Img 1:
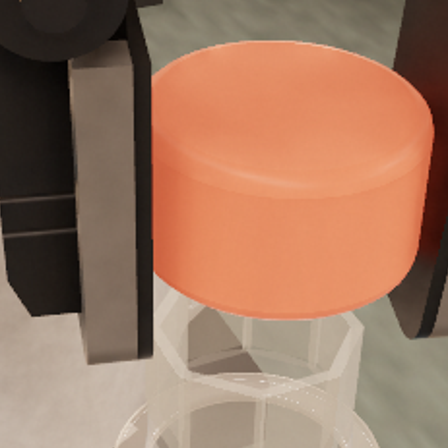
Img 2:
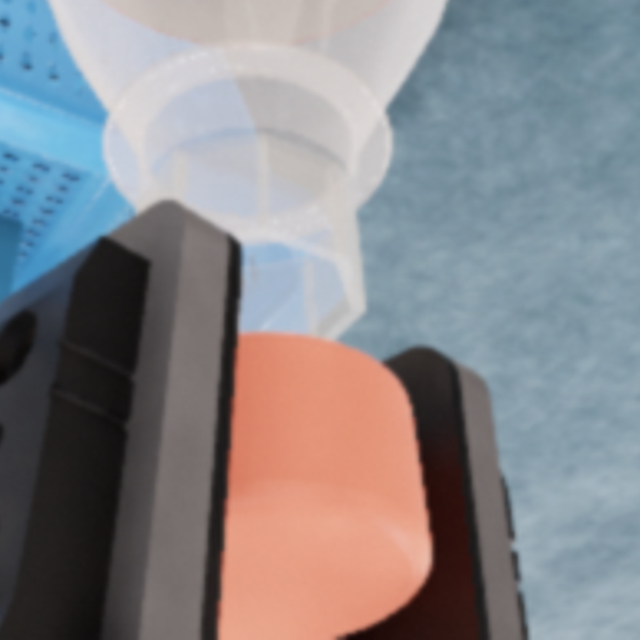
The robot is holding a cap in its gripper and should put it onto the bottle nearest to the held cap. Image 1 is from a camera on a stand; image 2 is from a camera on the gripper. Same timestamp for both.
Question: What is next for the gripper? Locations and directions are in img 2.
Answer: Move the cap 1.6 mm nearer to the camera. Then guide it straight on.
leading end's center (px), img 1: (277, 243)
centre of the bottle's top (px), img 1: (256, 326)
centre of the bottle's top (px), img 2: (248, 304)
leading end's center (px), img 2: (255, 414)
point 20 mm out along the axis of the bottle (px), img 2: (251, 488)
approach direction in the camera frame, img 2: [-0.05, -0.70, 0.71]
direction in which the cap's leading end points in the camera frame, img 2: [-0.07, -0.69, 0.72]
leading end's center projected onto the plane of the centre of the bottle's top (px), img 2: (254, 313)
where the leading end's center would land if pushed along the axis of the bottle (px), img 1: (270, 329)

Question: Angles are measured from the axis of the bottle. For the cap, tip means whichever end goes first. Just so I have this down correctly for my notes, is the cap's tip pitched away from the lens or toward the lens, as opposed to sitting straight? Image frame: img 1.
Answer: Toward

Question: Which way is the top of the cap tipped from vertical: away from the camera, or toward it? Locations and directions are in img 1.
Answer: away
